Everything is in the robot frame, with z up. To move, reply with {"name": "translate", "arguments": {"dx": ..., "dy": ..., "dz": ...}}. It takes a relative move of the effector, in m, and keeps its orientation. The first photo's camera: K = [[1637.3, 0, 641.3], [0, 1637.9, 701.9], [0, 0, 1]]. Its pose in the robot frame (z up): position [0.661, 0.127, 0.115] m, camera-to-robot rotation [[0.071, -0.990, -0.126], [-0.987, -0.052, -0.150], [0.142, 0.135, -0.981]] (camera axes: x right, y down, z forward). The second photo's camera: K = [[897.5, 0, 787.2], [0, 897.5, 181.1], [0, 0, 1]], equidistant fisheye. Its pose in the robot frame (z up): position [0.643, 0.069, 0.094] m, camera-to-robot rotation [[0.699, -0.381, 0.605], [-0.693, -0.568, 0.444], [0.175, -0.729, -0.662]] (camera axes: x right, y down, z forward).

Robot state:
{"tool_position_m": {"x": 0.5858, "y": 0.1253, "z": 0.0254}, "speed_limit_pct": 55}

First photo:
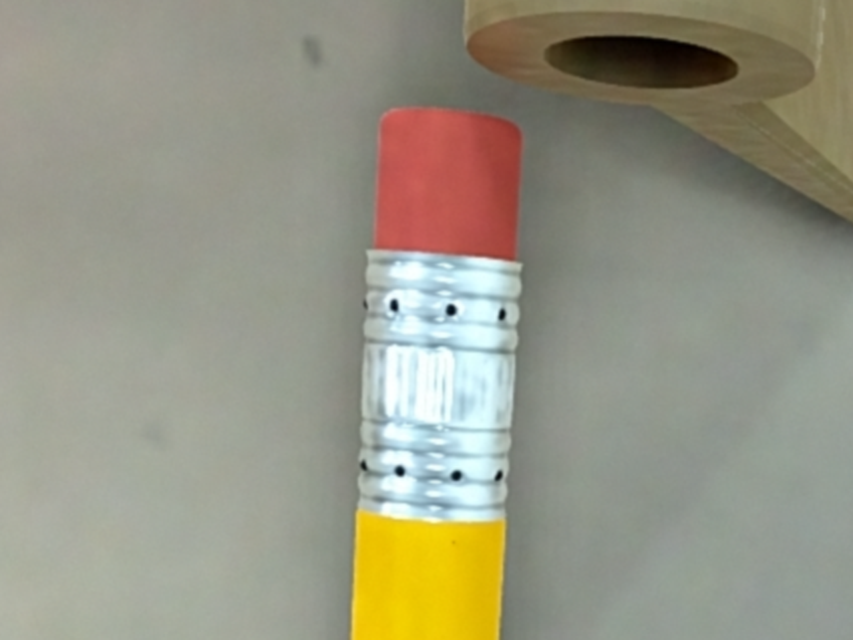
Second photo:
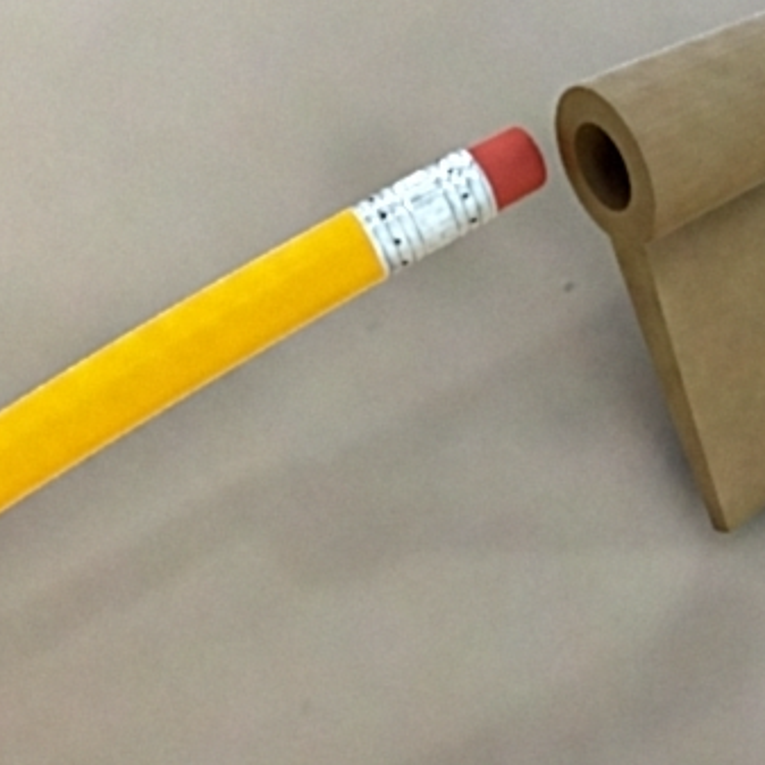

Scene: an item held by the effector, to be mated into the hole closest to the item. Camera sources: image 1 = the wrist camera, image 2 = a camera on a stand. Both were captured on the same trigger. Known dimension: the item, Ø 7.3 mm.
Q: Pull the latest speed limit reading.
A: 55%
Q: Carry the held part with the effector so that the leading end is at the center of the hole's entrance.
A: {"name": "translate", "arguments": {"dx": 0.0025, "dy": -0.0082, "dz": 0.0033}}
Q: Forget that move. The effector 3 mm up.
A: {"name": "translate", "arguments": {"dx": 0.0000, "dy": 0.0000, "dz": 0.0030}}
